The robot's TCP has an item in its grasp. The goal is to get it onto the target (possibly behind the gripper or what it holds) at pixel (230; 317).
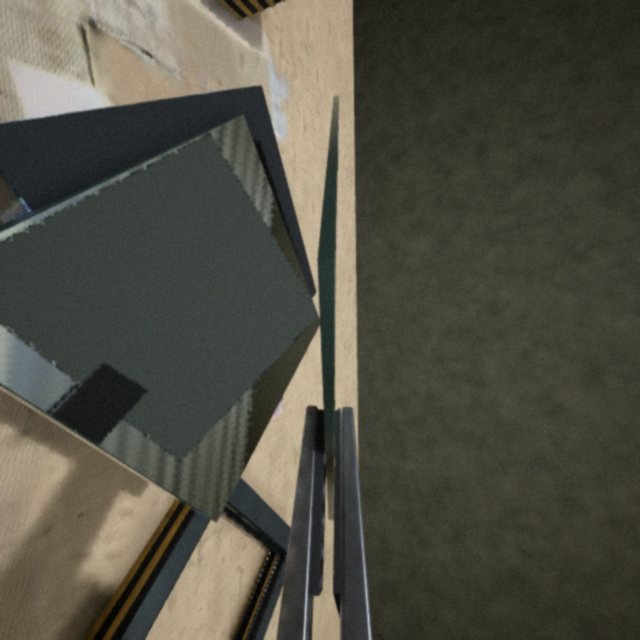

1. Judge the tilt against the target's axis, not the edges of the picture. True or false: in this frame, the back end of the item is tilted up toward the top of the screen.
True
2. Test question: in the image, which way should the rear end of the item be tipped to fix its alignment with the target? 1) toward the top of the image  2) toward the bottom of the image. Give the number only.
2
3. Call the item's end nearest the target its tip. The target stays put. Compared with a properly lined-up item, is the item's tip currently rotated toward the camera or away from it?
The tip is rotated 24° toward the camera.
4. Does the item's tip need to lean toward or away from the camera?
It needs to lean away from the camera.
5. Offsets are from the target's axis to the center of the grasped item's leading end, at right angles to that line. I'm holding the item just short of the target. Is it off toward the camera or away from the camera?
It's off away from the camera.
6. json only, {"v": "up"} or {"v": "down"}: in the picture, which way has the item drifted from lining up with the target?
{"v": "up"}
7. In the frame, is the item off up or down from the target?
up
